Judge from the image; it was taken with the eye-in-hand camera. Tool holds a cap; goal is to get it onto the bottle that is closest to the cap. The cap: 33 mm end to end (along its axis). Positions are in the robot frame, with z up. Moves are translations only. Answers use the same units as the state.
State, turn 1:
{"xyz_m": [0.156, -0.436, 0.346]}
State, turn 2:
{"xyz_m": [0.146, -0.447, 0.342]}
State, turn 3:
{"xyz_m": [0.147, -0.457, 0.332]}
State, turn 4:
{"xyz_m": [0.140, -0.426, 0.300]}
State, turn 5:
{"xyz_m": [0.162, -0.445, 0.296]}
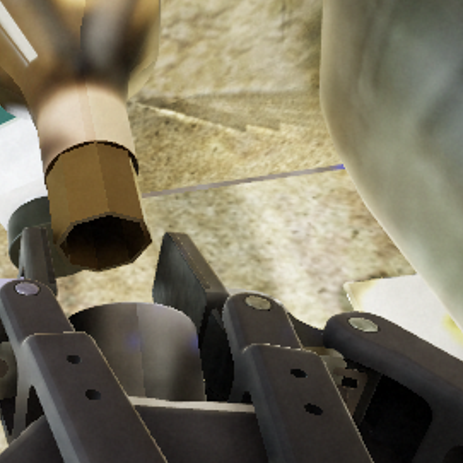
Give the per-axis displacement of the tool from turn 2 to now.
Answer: [0.016, 0.002, -0.046]
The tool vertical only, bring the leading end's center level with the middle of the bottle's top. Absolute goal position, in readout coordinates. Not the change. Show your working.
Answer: Now at [0.162, -0.445, 0.296]
Move by [0.000, 0.000, -0.029]
x: 0.162 + 0.000 = 0.162
y: -0.445 + 0.000 = -0.445
z: 0.296 - 0.029 = 0.267
Final answer: [0.162, -0.445, 0.267]
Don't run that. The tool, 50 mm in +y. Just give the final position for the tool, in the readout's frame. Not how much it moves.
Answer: [0.162, -0.395, 0.296]
